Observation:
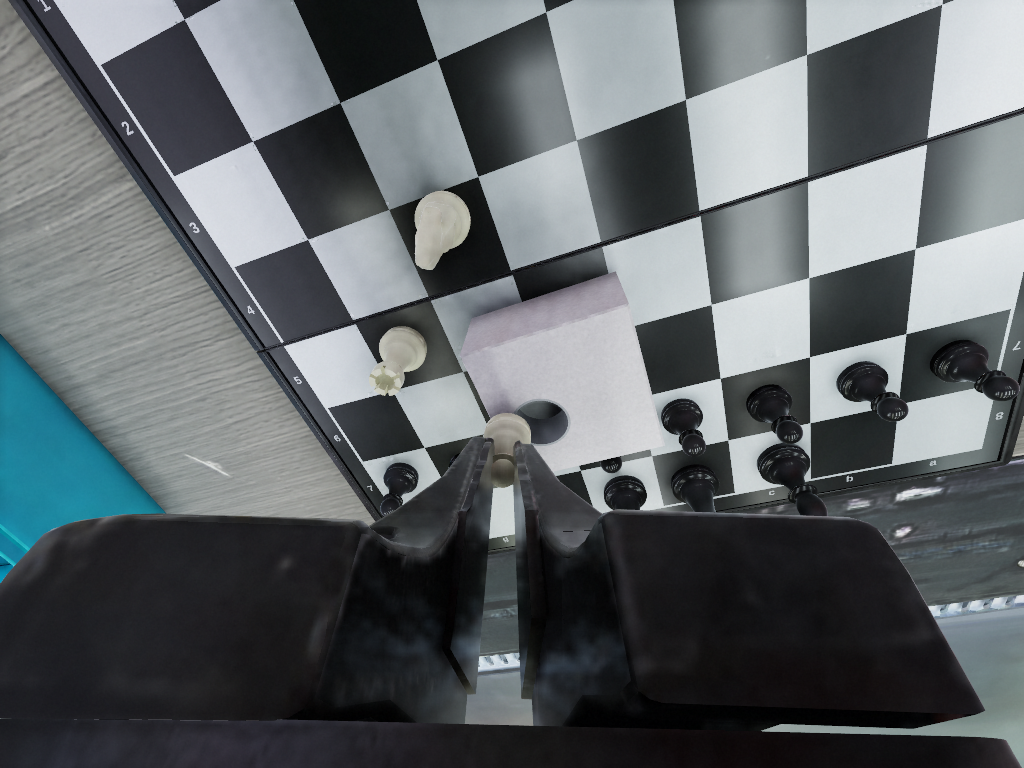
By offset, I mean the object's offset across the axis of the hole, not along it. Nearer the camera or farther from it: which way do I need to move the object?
Nearer the camera.
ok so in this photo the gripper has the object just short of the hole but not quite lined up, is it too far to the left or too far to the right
too far to the left
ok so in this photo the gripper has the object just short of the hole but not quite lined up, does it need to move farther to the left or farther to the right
farther to the right
